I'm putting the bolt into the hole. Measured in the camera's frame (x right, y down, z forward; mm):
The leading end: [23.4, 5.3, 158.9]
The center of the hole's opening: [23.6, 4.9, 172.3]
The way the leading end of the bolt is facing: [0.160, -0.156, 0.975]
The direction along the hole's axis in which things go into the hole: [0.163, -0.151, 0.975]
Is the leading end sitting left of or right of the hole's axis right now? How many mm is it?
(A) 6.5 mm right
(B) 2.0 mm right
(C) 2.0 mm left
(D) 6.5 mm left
B

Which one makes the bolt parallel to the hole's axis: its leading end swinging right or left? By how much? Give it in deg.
0 deg

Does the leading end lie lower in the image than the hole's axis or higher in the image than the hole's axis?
higher
